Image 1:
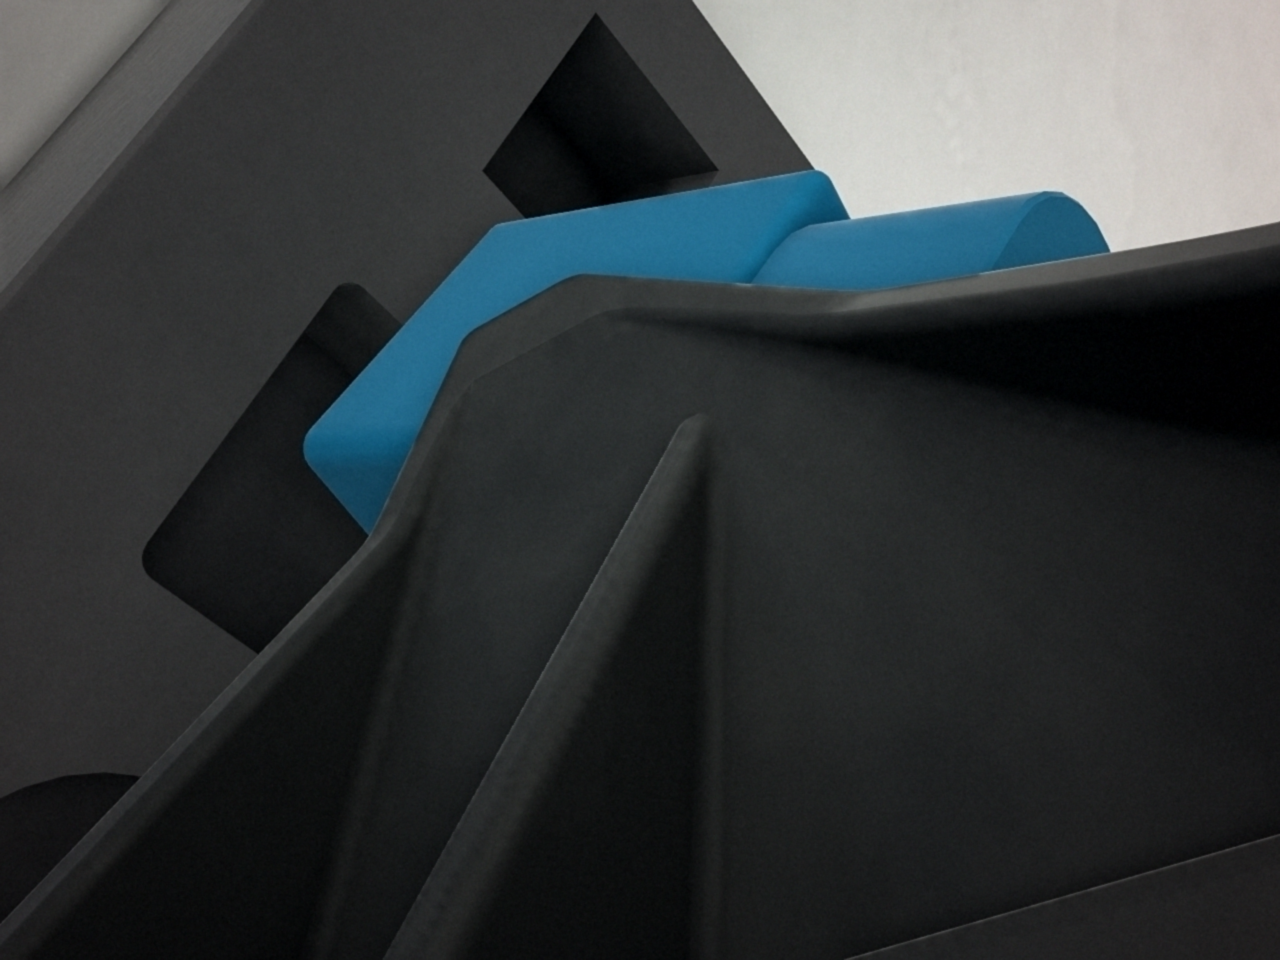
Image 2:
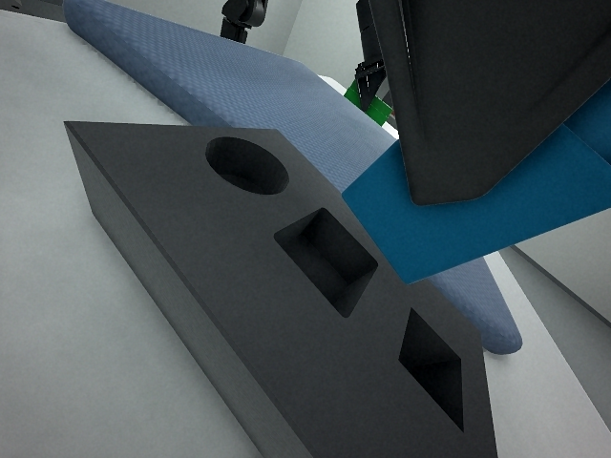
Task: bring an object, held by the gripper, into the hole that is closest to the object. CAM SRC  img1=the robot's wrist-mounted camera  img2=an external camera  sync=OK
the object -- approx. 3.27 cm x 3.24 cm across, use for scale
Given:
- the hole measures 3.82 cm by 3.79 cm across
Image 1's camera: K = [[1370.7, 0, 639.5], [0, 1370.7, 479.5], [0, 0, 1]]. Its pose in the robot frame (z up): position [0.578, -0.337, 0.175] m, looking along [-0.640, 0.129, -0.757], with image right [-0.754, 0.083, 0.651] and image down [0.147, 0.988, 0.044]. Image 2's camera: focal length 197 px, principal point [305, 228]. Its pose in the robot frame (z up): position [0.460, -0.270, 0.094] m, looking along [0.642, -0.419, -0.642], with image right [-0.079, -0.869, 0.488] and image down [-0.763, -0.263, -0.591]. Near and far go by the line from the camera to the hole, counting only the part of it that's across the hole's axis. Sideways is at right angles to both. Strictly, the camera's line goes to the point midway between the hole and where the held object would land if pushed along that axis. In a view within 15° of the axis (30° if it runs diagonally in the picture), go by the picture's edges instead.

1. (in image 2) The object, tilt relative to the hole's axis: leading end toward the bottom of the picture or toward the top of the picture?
Up
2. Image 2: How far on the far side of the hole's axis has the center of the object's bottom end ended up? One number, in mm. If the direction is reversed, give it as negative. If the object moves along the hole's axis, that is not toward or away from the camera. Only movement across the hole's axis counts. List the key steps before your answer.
Image 2: leading end at [391, 224], hole at [332, 251]
Image 1: leading end at [501, 453], hole at [374, 519]
Let g be the gap along the axis, d the offset away from image 2's camera, and s the offset downward in image 2
s ≈ 6.1 mm
In image 2 it looks 21.3 mm out along the axis: 0.77 g + 0.63 d - 0.03 s = 21.3
In image 1 it looks 11.0 mm out along the axis: 0.5 g - 0.73 d + 0.47 s = 11.0
Solving: g = 23.7 mm, d = 5.1 mm
=> 5.1
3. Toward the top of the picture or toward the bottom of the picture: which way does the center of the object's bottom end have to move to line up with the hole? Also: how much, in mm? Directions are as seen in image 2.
Up, 6.1 mm
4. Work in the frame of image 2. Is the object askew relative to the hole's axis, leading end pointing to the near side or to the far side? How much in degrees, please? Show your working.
If it were straight, the object would be seen about 68° from end-on
It's seen about 66° from end-on
Its tail end leans 68 - 66 = 2° to the near side, so its leading end points to the far side
=> Far side, 2°
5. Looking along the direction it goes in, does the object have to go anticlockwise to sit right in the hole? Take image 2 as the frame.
Yes
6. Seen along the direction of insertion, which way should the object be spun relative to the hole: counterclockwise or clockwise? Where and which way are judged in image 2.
It should be spun counterclockwise.
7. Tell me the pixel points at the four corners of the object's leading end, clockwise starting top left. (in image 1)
[502, 214], [664, 458], [500, 692], [291, 447]
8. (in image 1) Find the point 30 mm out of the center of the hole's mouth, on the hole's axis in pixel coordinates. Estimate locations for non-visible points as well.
[537, 540]
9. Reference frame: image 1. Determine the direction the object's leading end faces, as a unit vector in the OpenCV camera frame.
[-0.72, 0.00, 0.70]
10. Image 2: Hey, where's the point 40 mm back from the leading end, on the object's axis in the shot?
[551, 121]
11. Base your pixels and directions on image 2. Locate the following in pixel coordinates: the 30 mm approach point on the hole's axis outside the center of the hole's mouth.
[388, 201]
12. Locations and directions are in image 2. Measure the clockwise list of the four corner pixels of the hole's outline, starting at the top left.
[270, 235], [323, 206], [379, 263], [346, 321]
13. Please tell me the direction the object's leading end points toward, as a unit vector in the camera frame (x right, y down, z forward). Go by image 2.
[-0.52, 0.51, 0.69]
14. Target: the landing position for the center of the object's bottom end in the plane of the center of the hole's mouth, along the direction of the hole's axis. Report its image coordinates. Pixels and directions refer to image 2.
[348, 258]
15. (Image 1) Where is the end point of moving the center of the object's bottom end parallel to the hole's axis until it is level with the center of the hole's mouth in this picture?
[377, 447]
